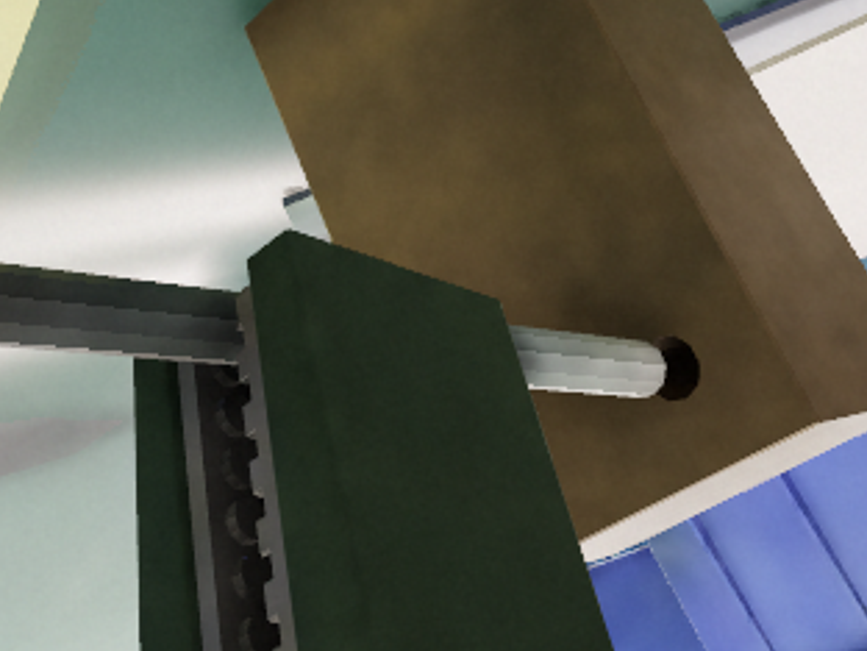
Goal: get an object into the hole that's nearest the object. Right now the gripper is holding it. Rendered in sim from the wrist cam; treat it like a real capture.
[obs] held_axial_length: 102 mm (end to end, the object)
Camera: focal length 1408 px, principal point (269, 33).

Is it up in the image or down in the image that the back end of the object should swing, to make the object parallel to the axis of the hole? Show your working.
Leading end at (648, 369)
50 mm back along its center line: (284, 333)
If it were straight, that would be at (300, 421)
The difference has a component of 90.2 px up in the image
At about 13.25 px/mm, that's 90.2 / 13.25 = 6.8 mm
Its back end leans asin(6.8 / 50) = 8° that way, so its leading end points down in the image
=> Down

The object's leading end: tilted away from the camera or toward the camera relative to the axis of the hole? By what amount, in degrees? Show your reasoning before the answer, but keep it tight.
If it were straight, the object would be seen about 32° from end-on
It's seen about 34° from end-on
Its back end leans 34 - 32 = 2° away from the camera, so its leading end points toward the camera
=> 2° toward

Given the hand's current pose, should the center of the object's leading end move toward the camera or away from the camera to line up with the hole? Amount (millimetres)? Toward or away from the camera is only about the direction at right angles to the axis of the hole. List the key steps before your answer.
Leading end at (648, 369), hole at (670, 368)
Gap along the axis ≈ 0.7 mm
Pushed straight in, it lands at (651, 369)
Its miss has a component of 18.8 px away from the camera
Scale that way ≈ 8.68 px/mm
Offset = 18.8 / 8.68 = 2.2 mm
=> 2.2 mm toward

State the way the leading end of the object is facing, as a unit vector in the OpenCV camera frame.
[0.74, 0.21, 0.64]

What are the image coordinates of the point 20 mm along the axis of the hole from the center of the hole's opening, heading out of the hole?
(555, 385)

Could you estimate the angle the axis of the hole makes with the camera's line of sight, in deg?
31
